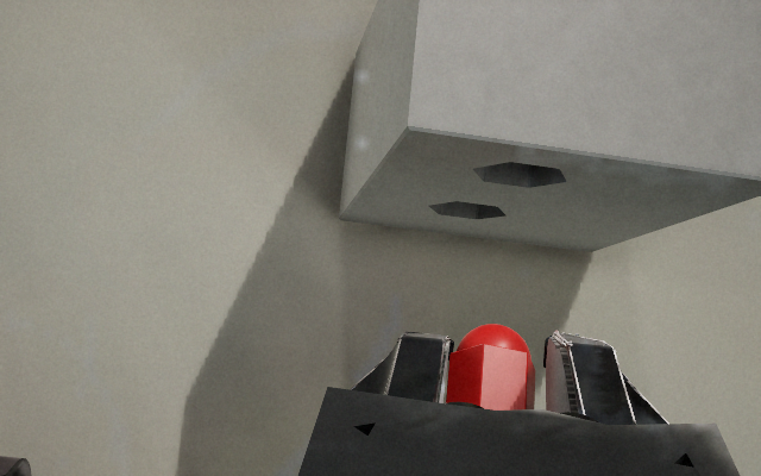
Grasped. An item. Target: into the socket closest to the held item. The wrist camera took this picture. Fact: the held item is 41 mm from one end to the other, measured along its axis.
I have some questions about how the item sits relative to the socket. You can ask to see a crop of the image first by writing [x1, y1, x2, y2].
[300, 66, 710, 476]
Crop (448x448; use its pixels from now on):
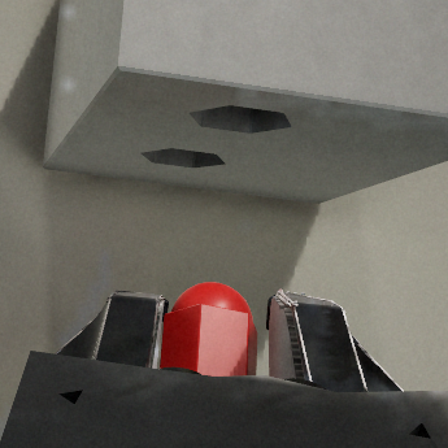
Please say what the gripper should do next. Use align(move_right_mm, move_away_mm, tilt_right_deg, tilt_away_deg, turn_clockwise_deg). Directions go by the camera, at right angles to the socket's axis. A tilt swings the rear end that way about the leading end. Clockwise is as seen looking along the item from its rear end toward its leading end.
align(2.6, 5.7, -1, 20, 0)
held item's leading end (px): (213, 285)
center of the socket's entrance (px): (240, 120)
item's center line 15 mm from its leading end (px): (208, 371)
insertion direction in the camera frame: [0.09, -0.98, 0.17]
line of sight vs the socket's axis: 76 degrees
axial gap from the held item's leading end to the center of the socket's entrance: 30.2 mm
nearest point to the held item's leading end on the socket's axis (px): (228, 289)
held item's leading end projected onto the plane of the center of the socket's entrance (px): (226, 110)
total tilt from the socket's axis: 20 degrees
